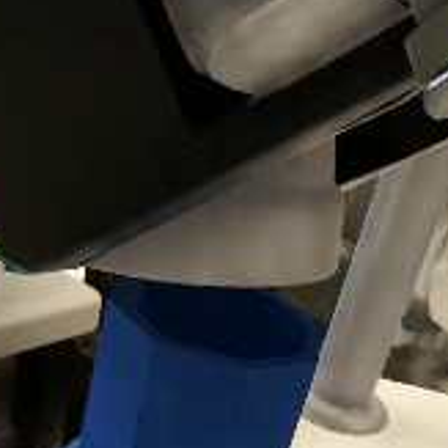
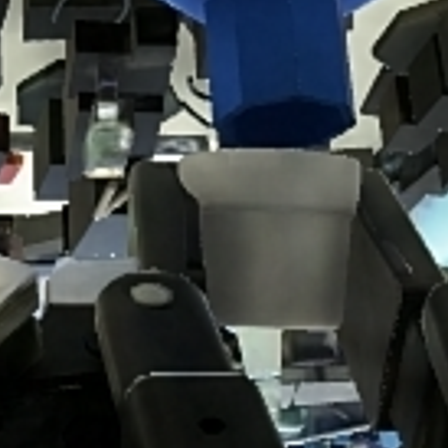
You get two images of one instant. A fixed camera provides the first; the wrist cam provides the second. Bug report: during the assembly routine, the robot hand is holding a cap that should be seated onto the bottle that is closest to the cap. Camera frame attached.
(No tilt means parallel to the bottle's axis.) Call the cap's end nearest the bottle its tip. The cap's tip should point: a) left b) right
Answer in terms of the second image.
a
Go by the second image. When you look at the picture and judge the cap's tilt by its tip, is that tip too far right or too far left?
The tip is too far right.
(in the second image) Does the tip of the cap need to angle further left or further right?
Further left
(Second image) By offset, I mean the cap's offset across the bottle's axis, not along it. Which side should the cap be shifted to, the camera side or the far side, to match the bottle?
The camera side, 4.1 mm.
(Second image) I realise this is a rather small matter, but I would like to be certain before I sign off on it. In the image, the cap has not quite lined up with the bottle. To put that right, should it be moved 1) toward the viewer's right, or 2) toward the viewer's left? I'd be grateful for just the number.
1
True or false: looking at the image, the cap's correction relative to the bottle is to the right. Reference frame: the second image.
True
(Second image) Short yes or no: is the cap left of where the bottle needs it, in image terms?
Yes
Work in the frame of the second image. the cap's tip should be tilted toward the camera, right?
no
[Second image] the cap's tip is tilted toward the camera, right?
yes
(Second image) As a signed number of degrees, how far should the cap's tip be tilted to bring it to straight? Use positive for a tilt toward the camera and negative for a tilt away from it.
-13°
